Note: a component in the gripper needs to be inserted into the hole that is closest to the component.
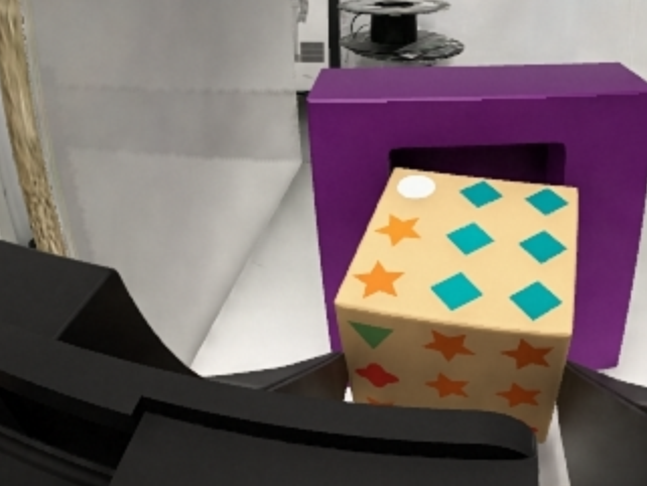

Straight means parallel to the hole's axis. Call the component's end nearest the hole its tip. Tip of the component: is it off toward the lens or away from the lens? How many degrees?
Toward the lens, 9°
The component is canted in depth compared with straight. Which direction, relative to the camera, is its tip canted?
Toward the camera
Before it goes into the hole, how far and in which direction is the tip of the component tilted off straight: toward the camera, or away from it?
9° toward the camera
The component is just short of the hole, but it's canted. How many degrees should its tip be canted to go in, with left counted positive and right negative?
+18°
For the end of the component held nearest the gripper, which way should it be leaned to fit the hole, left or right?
right
